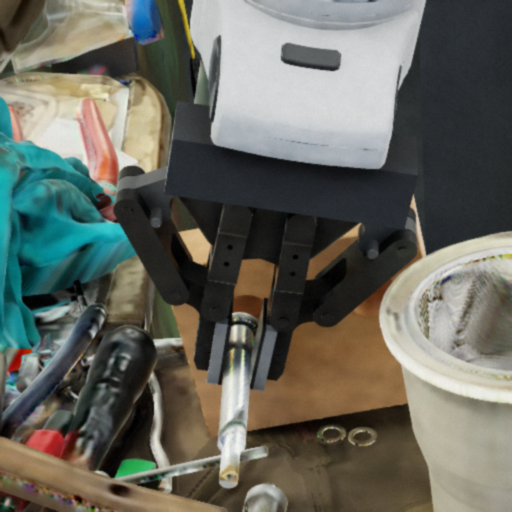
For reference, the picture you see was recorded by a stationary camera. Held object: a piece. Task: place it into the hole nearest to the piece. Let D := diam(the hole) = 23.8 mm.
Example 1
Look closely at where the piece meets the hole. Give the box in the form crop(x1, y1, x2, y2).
crop(160, 280, 340, 460)
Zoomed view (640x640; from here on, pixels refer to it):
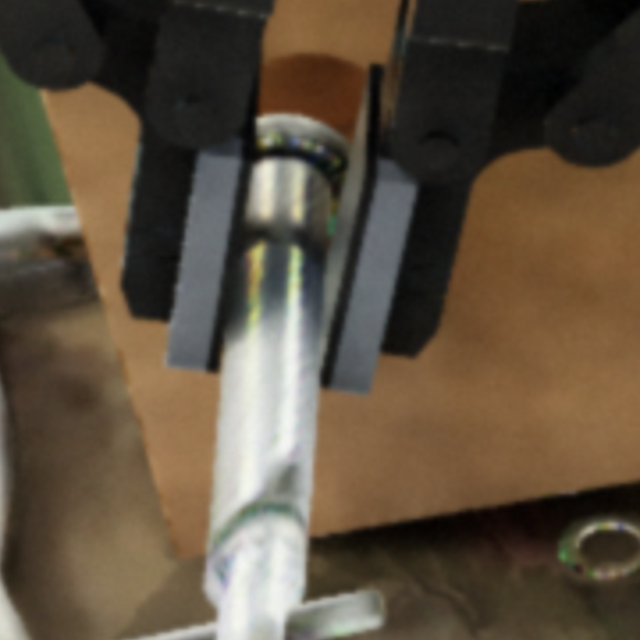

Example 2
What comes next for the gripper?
Tilt the piece's back end 8° to the near side, pivoting on its leading end. Shift the piece 0.30 cm right. Then guide it straight in.

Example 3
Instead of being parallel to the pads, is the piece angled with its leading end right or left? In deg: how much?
0°

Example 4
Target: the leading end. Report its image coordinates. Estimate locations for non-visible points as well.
[285, 167]

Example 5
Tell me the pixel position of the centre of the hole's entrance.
[310, 131]

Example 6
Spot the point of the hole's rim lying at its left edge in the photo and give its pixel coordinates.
[216, 128]

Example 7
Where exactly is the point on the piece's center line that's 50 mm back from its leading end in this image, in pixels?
[265, 440]

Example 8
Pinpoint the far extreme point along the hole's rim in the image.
[307, 208]

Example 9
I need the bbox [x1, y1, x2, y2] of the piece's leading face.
[210, 109, 361, 224]

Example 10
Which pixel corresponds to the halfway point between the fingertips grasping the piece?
[276, 293]

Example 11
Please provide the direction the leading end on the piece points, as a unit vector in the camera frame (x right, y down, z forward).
[0.04, -0.64, 0.77]

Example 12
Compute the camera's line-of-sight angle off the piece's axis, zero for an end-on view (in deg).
42°

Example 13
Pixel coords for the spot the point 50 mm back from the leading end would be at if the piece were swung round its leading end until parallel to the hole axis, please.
[277, 395]

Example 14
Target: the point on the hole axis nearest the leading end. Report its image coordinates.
[308, 174]

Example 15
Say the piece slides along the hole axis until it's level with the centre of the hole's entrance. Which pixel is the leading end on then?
[287, 124]

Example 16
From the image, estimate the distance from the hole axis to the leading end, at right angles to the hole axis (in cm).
0.31 cm
